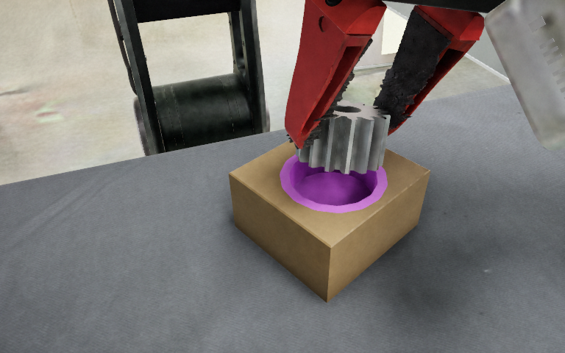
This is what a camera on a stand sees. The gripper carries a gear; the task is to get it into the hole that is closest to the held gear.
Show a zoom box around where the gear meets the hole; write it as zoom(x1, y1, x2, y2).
zoom(240, 90, 410, 260)
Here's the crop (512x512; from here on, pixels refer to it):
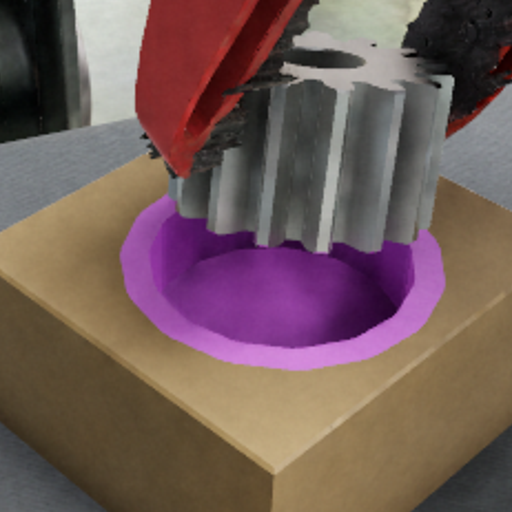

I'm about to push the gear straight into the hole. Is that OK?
No. Tilt the gear's top 3° left and 18° to the near side, pivoting on its leading end. Shift the gear 2.1 mm left and 1.1 mm to the near side. Then push it straight in.

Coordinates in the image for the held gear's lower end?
(297, 207)

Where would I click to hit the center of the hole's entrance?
(281, 258)

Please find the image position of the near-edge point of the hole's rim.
(274, 347)

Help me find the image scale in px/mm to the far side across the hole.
3.7

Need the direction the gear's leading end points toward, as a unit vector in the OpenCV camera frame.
[-0.07, 0.93, 0.36]

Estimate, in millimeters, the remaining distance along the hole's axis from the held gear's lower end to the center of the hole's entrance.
10.0 mm

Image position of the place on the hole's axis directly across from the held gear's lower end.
(284, 210)

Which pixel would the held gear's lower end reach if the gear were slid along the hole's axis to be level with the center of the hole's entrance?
(293, 255)

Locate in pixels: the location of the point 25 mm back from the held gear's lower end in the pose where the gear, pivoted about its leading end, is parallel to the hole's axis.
(307, 74)
